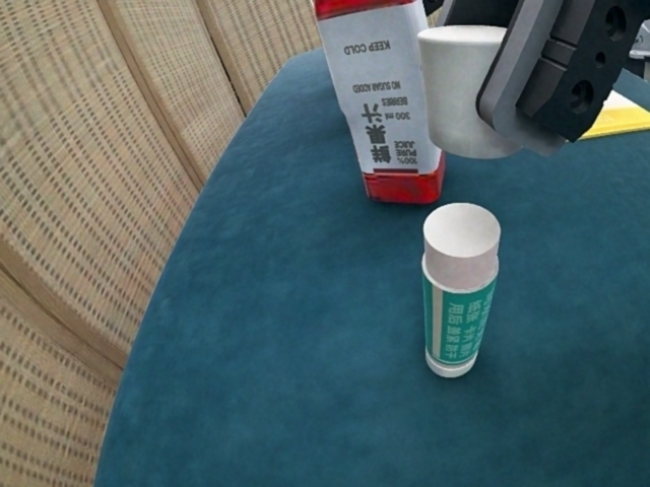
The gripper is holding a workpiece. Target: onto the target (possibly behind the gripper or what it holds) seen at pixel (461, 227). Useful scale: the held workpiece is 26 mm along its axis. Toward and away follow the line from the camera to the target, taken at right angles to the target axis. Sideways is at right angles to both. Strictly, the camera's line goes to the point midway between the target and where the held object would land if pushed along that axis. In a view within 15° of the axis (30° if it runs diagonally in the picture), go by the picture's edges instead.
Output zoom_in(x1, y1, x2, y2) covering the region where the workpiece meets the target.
zoom_in(270, 0, 650, 380)
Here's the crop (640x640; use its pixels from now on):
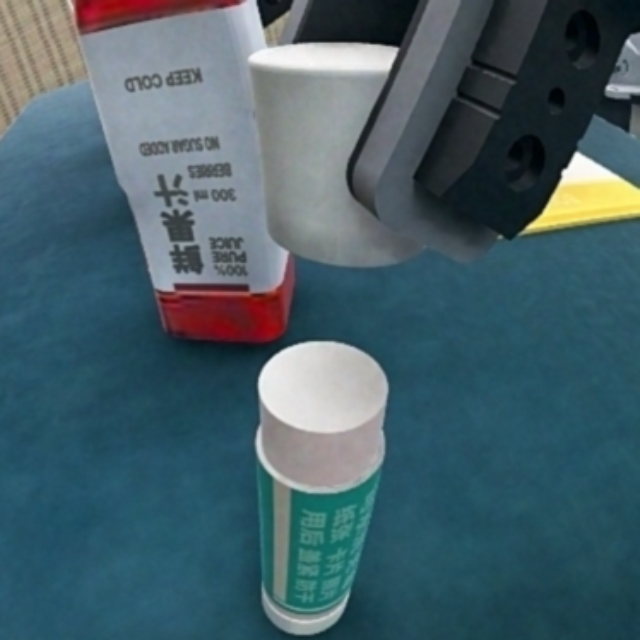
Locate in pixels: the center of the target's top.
[323, 381]
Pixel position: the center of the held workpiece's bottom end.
[347, 225]
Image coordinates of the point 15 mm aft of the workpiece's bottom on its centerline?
[346, 130]
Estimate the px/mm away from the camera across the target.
4.2
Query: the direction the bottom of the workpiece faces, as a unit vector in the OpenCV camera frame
[0.24, 0.70, 0.68]
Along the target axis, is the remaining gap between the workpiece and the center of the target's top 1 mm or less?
no
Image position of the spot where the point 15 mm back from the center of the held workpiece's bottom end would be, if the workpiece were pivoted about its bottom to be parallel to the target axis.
[342, 130]
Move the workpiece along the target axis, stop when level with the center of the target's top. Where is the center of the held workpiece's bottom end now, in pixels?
[347, 346]
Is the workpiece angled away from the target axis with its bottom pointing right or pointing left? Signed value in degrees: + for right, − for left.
-2.3
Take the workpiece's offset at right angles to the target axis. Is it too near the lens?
No
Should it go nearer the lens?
Yes
